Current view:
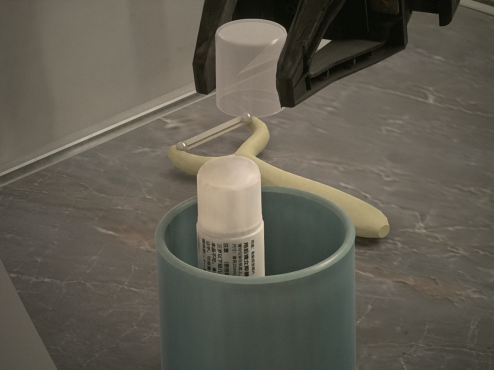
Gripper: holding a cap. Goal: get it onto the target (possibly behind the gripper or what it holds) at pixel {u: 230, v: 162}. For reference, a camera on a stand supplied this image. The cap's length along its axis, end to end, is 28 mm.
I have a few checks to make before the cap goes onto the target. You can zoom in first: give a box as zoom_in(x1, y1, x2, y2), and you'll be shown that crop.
zoom_in(150, 0, 360, 210)
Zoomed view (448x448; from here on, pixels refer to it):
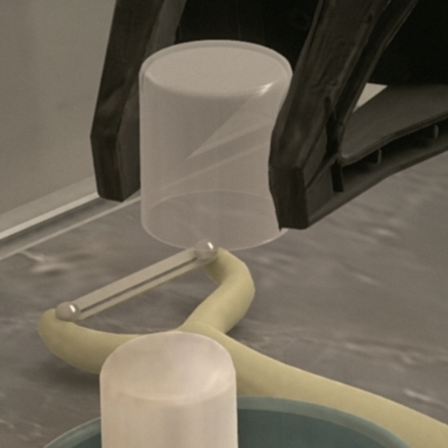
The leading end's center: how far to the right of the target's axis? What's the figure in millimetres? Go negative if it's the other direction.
+8.5
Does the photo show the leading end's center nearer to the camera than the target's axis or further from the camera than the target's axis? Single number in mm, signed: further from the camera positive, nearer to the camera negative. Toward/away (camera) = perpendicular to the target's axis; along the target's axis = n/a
-1.4
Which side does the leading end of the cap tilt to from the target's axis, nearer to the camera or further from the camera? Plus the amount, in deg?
0.3° nearer
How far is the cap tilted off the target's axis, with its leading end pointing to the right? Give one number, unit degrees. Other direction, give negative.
-1.0
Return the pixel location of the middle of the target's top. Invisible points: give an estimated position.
(171, 346)
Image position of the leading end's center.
(217, 220)
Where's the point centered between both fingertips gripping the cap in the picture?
(202, 178)
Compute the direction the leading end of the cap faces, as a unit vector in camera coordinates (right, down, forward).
[0.01, 0.89, 0.45]
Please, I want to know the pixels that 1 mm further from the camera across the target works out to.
2.6
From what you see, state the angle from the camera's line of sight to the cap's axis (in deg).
65.8
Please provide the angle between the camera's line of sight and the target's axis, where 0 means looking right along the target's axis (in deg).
63.6
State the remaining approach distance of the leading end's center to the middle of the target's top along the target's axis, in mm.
24.1 mm
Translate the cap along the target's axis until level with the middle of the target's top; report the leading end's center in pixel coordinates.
(220, 348)
